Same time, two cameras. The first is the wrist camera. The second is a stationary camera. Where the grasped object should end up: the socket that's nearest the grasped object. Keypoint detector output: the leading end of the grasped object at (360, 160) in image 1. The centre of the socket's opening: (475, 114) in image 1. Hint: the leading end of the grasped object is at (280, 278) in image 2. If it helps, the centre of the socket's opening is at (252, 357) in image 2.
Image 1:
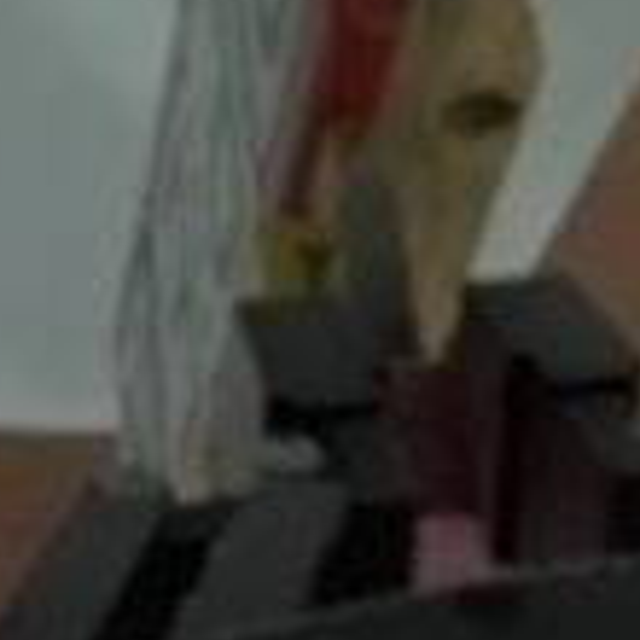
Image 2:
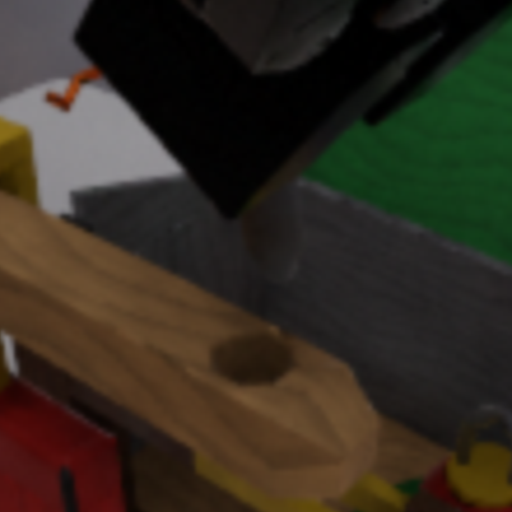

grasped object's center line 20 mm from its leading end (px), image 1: (394, 401)
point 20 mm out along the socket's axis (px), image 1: (513, 339)
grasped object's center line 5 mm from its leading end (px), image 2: (272, 228)
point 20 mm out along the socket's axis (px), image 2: (250, 131)
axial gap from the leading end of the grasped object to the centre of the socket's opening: 1.3 mm
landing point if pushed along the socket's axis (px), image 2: (280, 291)
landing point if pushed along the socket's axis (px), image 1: (358, 146)

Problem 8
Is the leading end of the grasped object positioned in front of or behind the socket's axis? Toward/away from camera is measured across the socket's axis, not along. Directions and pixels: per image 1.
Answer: behind

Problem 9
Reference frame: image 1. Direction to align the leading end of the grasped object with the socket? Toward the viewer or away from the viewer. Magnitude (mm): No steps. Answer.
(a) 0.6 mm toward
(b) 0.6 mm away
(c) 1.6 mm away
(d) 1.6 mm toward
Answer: d

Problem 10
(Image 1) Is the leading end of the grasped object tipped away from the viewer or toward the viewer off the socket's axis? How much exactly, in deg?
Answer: toward, 9 deg

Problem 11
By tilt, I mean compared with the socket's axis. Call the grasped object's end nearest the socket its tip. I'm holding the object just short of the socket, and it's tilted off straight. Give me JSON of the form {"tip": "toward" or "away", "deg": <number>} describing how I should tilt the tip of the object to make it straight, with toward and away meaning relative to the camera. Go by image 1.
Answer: {"tip": "away", "deg": 9}

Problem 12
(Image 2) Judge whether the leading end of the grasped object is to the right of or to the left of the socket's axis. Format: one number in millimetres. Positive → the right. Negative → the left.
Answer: 2.3

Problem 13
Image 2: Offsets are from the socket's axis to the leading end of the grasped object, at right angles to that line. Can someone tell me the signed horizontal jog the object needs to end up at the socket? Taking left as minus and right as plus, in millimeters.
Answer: -2.3 mm
